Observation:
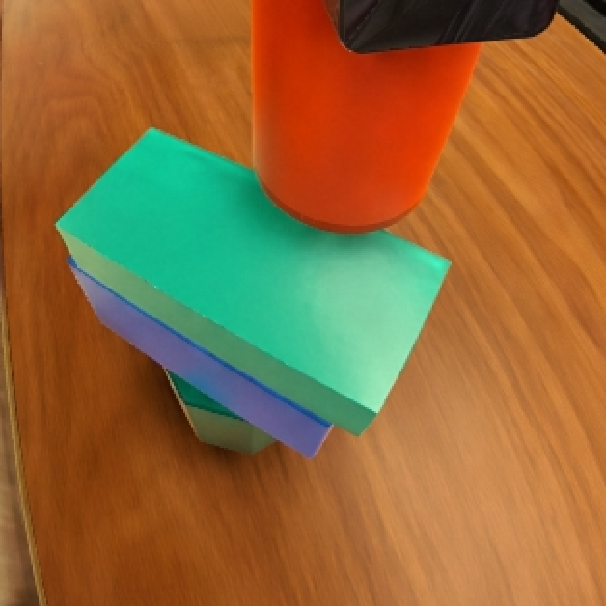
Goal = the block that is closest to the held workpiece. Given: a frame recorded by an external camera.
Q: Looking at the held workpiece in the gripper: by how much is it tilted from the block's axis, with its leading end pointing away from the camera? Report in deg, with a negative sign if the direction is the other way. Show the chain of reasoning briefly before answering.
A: If it were straight, the held workpiece would be seen about 44° from end-on
It's seen about 41° from end-on
Its rear end leans 44 - 41 = 3° towards the camera, so its leading end points away from the camera
So: 3
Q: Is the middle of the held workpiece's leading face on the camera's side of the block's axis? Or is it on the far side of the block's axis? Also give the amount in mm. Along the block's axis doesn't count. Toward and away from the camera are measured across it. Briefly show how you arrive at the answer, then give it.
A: Leading end at (341, 159), block at (246, 244)
Gap along the axis ≈ 5.9 mm
Pushed straight on, it lands at (337, 182)
Its miss has a component of 68.6 px away from the camera
Scale that way ≈ 4.84 px/mm
Offset = 68.6 / 4.84 = 14.2 mm
So: Far side, 14.2 mm
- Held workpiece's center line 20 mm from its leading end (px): (358, 64)
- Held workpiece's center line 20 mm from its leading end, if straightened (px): (354, 59)
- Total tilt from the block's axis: 3 degrees
